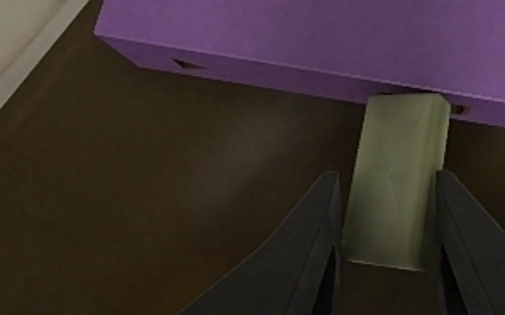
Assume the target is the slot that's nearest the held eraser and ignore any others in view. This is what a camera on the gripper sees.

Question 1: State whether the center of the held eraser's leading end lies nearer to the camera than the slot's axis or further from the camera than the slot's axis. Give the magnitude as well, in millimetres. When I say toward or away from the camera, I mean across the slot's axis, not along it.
9.1 mm nearer

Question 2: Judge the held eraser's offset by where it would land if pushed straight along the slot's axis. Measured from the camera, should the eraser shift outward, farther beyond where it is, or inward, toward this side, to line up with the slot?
Outward

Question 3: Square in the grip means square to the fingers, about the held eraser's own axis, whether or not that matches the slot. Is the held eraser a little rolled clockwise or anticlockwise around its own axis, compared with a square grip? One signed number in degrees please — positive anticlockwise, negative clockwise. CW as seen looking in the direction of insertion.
28

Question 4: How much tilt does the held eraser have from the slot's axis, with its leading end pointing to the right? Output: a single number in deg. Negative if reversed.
0

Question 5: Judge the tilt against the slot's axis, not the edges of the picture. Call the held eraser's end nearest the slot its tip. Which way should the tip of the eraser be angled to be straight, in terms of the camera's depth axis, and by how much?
Toward the camera, 6°

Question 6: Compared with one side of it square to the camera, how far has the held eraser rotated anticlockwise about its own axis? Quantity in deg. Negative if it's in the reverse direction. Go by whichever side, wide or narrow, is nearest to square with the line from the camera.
29

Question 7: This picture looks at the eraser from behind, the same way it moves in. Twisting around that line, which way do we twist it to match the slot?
Clockwise.

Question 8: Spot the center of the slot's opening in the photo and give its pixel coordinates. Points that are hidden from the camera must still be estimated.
(422, 104)

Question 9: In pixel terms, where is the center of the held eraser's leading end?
(409, 98)

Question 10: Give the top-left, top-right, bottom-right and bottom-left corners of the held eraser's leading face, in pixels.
(366, 93), (440, 91), (453, 103), (381, 105)

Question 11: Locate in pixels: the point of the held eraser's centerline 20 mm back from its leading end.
(395, 186)

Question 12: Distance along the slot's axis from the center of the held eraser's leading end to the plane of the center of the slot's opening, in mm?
1.4 mm

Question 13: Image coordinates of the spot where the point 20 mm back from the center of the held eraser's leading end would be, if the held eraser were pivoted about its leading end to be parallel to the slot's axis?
(395, 187)

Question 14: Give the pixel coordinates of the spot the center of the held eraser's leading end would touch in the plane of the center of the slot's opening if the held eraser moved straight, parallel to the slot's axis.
(410, 92)
